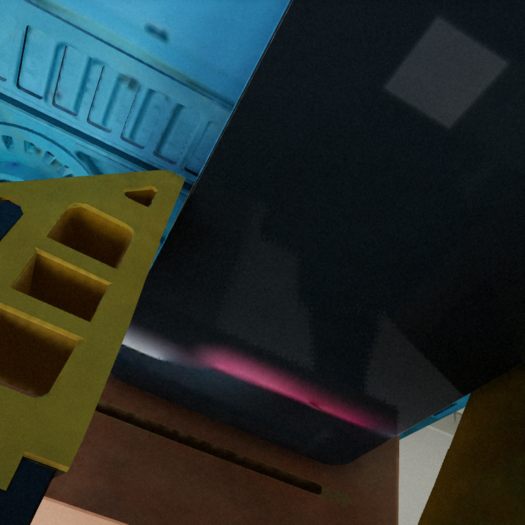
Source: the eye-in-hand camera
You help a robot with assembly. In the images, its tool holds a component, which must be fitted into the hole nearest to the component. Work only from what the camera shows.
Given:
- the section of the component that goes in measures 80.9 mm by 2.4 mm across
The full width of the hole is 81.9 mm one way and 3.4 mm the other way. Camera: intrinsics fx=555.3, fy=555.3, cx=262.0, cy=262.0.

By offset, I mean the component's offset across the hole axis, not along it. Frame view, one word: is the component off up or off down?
up
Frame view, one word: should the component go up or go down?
down
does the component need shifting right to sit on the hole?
no
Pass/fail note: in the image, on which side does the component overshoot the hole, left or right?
Right
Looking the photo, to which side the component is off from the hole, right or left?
Right
